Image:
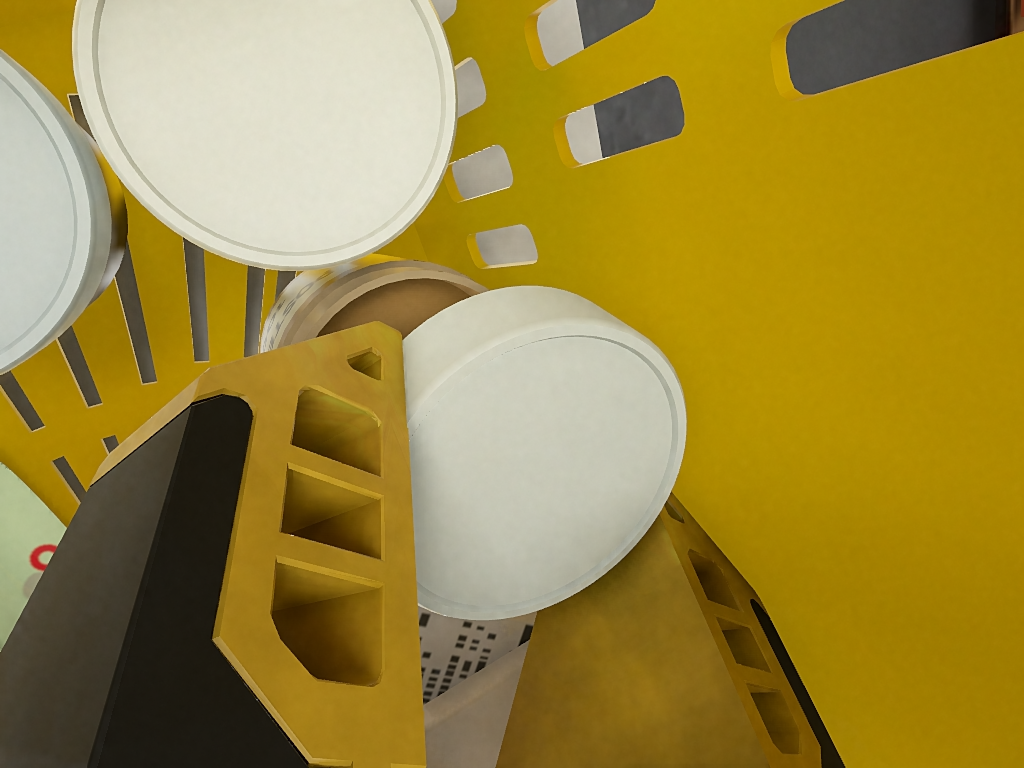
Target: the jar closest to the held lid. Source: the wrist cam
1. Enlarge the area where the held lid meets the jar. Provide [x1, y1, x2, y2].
[110, 70, 680, 640]
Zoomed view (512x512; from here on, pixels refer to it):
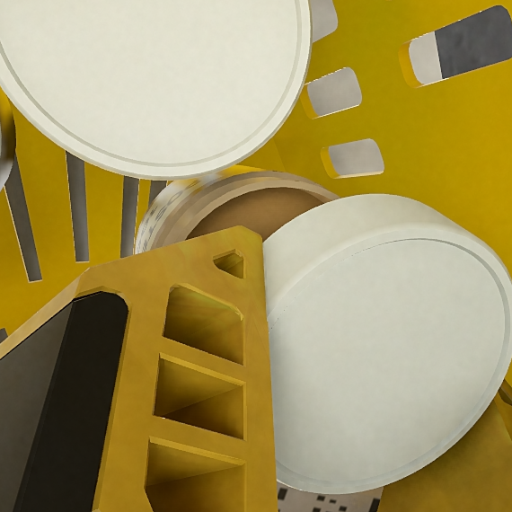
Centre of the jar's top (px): [281, 299]
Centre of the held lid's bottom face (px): [355, 329]
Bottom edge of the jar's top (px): [285, 409]
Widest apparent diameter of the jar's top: 238 px
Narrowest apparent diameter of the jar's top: 220 px
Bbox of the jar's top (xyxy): [157, 179, 388, 410]
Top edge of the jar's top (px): [277, 178]
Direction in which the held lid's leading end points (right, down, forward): [-0.42, -0.43, 0.80]
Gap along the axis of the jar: 14.7 mm
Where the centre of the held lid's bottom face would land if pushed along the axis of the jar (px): [328, 310]
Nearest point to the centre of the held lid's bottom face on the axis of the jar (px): [304, 318]

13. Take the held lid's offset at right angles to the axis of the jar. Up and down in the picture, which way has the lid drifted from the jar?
Down

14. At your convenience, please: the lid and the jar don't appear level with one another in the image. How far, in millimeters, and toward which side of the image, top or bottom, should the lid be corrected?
Toward the top, 3.5 mm

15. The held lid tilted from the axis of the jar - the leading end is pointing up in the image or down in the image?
Up

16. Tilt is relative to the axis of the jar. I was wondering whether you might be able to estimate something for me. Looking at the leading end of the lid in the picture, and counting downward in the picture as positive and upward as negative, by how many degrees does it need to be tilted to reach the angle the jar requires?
+13.6°

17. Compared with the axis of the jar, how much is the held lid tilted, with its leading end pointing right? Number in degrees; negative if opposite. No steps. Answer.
-2.0

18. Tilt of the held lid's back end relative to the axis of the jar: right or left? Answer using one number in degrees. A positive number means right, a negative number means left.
2.0
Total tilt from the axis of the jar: 13.7°
